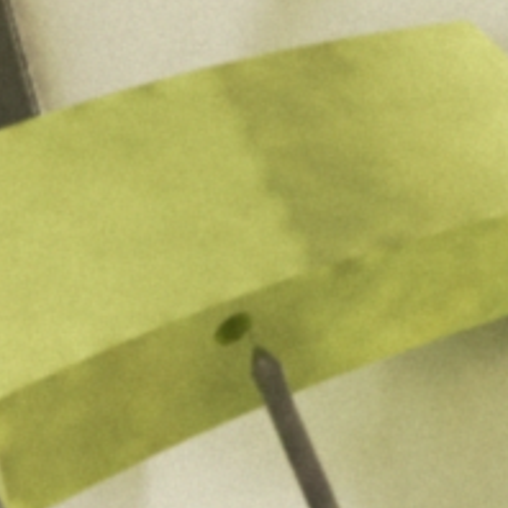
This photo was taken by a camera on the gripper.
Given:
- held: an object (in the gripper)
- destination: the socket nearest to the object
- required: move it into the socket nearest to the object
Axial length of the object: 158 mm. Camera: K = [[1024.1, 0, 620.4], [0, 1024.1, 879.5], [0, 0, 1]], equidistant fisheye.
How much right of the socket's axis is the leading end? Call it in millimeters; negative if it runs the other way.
2

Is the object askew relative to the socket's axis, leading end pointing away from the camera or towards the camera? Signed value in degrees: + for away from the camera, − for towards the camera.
-6

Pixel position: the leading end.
(249, 330)

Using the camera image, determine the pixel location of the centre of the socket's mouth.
(233, 329)

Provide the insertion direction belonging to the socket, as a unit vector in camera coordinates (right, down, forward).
[-0.58, -0.81, -0.04]

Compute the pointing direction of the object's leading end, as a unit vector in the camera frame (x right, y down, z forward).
[-0.41, -0.90, -0.14]

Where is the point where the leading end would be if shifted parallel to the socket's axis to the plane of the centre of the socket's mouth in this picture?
(243, 322)

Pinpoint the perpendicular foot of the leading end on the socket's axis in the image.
(239, 336)
